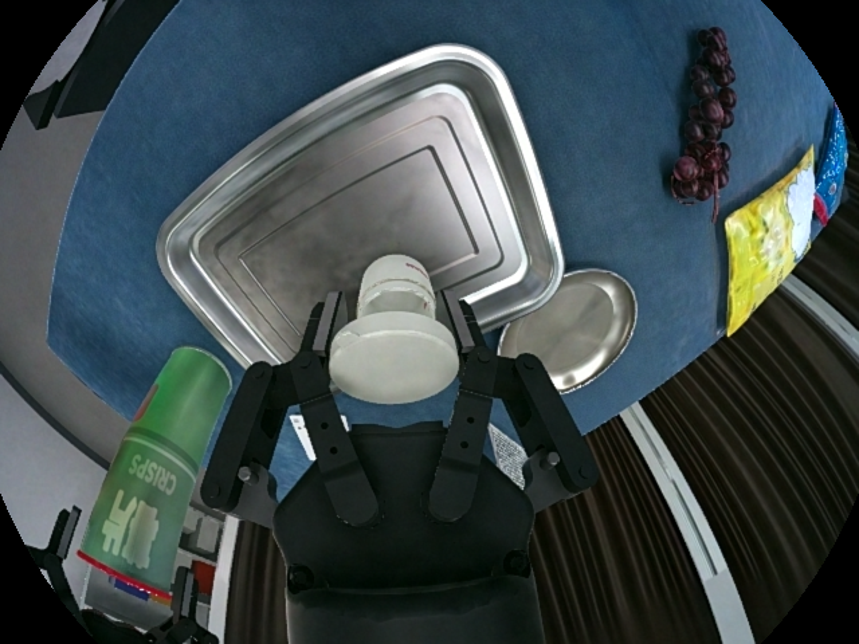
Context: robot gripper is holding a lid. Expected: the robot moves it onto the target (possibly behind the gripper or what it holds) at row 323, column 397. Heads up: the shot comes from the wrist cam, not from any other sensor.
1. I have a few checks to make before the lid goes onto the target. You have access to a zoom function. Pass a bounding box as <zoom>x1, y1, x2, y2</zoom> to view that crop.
<zoom>240, 180, 500, 440</zoom>
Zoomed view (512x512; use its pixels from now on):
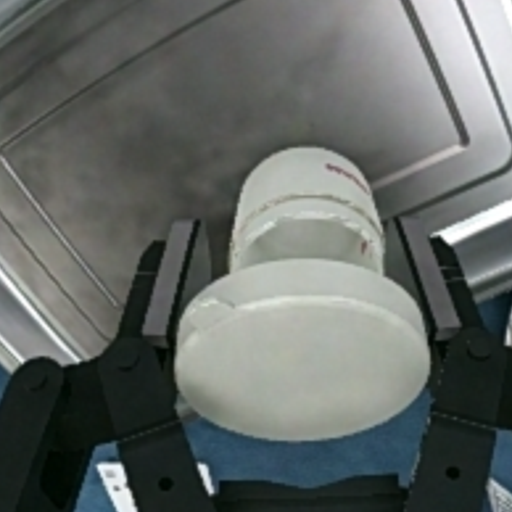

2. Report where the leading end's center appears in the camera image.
x=301, y=343

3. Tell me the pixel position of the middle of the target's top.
x=309, y=282

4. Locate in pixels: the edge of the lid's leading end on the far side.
x=305, y=405

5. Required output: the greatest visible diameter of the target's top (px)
159

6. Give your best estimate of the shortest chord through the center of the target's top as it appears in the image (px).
130

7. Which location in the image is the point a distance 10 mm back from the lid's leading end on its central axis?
x=303, y=382

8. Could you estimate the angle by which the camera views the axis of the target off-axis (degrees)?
35

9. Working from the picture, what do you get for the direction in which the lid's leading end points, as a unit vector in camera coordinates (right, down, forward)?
[-0.11, -0.74, 0.66]

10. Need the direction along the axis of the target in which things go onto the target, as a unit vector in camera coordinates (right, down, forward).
[-0.11, -0.57, 0.81]

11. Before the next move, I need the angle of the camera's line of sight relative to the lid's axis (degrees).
54

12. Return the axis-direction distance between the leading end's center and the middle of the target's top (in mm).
42.7

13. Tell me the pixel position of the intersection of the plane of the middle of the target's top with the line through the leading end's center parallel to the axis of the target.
x=298, y=240

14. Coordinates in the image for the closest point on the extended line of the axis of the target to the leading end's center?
x=315, y=389

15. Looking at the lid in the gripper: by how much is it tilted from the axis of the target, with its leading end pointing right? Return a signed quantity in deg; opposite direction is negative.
0

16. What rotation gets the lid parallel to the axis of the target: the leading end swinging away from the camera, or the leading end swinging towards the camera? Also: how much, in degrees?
13 degrees away

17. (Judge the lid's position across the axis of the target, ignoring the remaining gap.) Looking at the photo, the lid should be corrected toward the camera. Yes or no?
No

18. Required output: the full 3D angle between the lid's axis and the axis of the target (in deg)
13
